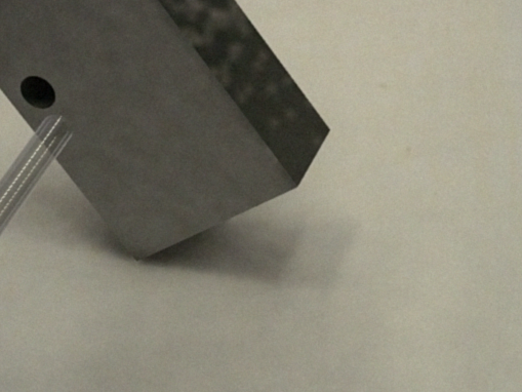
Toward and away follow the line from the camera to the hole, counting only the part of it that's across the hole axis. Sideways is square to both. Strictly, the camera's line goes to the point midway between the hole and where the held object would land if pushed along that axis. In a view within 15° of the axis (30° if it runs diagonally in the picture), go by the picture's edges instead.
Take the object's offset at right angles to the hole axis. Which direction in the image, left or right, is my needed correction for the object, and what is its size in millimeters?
Left, 7.9 mm
